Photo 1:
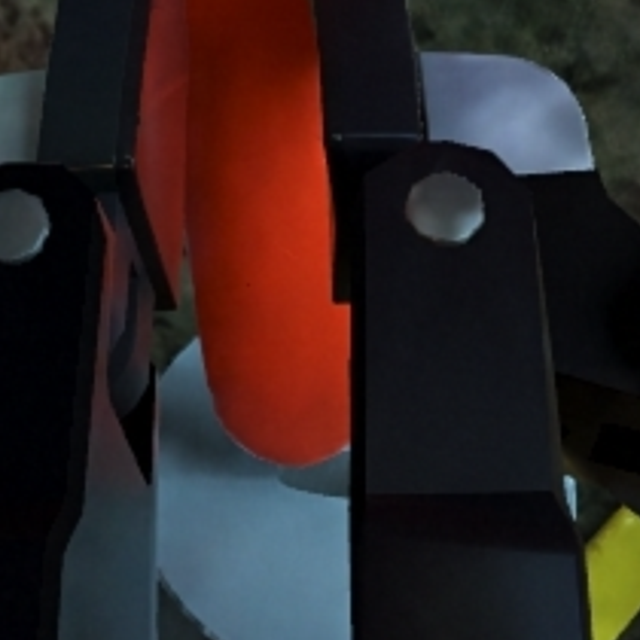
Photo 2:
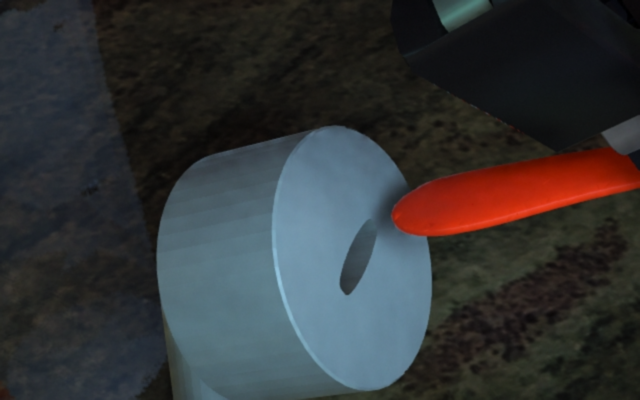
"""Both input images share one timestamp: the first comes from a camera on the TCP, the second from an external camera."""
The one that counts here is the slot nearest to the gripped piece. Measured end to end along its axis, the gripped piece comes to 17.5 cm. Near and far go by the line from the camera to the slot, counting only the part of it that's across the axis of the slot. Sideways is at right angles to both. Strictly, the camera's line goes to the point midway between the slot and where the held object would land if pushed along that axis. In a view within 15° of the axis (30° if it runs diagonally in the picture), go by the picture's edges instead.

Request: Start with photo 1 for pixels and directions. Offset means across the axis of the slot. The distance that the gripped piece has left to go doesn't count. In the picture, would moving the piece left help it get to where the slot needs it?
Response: No

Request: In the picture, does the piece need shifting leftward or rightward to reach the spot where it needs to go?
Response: It needs shifting rightward.

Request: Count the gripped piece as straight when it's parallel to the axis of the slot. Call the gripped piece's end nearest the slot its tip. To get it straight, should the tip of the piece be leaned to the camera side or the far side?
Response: Lean it 4.7° to the far side.

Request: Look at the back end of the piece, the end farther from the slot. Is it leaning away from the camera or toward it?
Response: Away

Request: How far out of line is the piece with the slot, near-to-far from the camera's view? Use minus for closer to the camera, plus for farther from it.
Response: -6 mm

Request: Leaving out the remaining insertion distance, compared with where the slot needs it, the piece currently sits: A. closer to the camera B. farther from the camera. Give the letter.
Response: A

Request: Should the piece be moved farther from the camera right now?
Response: Yes

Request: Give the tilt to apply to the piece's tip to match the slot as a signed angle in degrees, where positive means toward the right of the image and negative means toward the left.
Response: -16.9°

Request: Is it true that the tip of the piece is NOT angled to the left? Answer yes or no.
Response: yes
